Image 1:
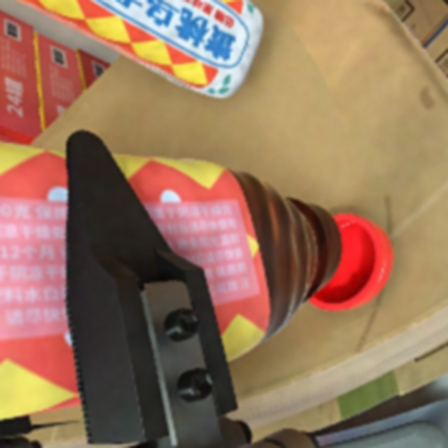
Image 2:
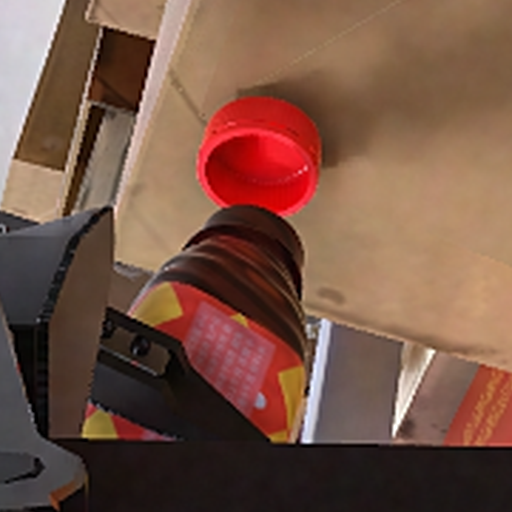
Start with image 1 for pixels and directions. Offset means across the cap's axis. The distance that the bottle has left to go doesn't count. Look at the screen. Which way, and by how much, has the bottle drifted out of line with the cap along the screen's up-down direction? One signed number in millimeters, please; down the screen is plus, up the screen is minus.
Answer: -2.8 mm
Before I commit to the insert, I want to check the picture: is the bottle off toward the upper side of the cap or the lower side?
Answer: It's off toward the upper side in the picture.
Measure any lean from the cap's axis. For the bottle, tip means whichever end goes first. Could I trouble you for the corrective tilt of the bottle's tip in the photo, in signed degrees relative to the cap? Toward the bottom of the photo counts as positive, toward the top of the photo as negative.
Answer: +12°
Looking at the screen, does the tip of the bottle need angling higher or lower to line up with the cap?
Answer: Lower
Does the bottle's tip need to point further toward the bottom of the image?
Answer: Yes
